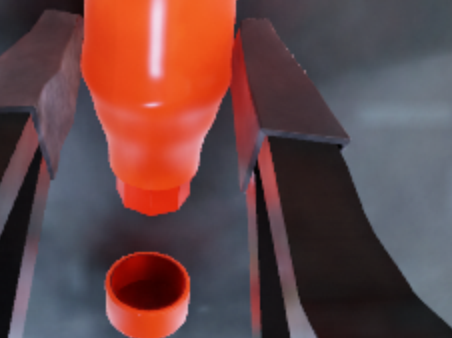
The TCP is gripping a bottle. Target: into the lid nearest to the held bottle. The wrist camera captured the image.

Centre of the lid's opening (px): (147, 281)
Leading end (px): (153, 191)
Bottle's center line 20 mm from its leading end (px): (155, 119)
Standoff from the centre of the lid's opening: 26.1 mm
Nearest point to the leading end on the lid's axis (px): (151, 206)
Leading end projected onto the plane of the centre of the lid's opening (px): (149, 266)
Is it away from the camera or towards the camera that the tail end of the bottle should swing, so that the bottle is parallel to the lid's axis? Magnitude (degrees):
0°
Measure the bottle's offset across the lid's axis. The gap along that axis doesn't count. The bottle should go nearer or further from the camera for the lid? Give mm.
Nearer, 4.9 mm.
